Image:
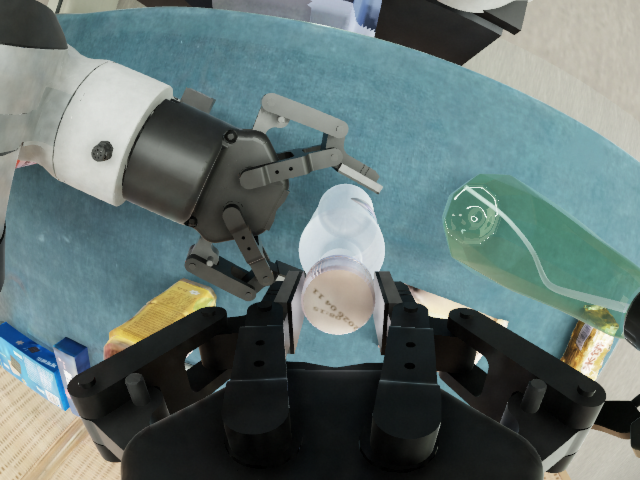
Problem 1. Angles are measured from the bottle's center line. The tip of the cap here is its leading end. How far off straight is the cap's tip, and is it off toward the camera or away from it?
4°, away from the camera
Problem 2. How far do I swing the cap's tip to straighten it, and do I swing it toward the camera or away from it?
4°, toward the camera
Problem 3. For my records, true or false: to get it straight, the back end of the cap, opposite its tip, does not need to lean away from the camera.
False
